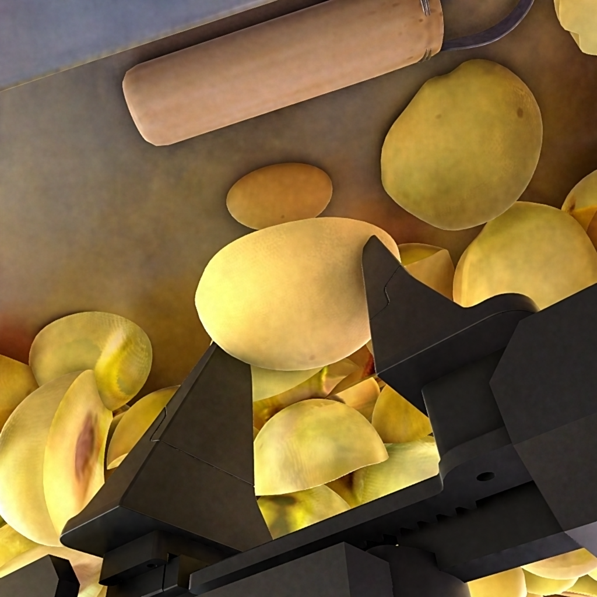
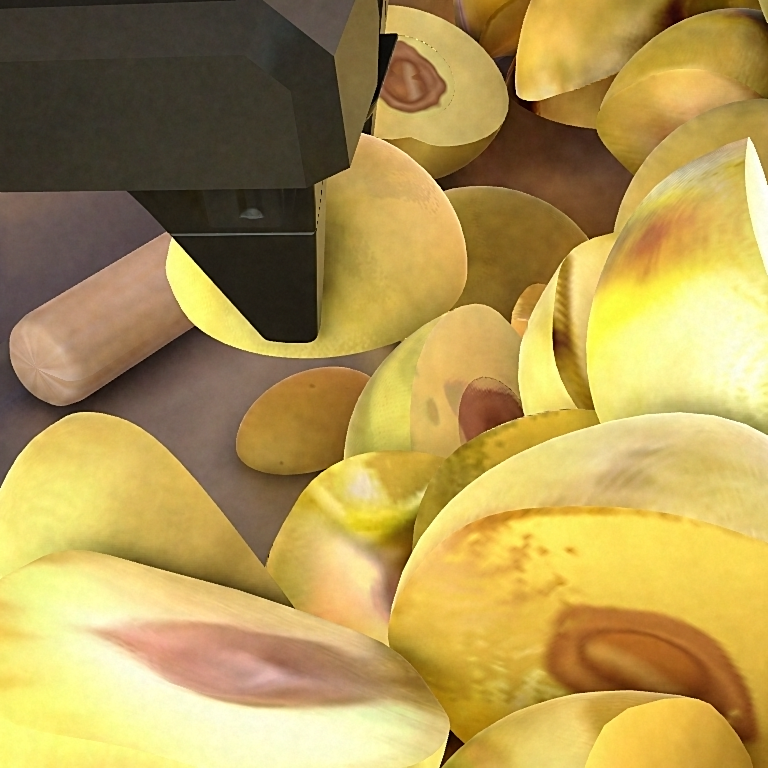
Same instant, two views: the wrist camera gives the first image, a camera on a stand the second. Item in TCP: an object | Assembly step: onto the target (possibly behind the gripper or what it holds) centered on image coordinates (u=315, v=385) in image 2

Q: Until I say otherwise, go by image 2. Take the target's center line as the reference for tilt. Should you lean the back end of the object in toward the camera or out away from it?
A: away
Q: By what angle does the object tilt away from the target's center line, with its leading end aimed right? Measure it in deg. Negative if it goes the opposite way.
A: -4
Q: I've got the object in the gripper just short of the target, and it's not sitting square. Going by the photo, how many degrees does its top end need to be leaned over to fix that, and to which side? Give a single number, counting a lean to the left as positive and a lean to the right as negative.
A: 4°
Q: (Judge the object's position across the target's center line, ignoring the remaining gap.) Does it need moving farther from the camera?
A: Yes.
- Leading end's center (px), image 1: (298, 282)
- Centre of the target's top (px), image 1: (285, 216)
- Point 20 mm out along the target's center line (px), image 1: (296, 252)
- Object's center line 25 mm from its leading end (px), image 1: (315, 344)
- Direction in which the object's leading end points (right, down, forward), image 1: [-0.22, -0.78, 0.58]
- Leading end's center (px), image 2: (319, 270)
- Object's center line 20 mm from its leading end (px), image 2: (328, 192)
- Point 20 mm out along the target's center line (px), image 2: (317, 311)
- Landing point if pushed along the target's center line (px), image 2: (317, 393)
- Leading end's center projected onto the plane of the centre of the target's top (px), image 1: (280, 222)
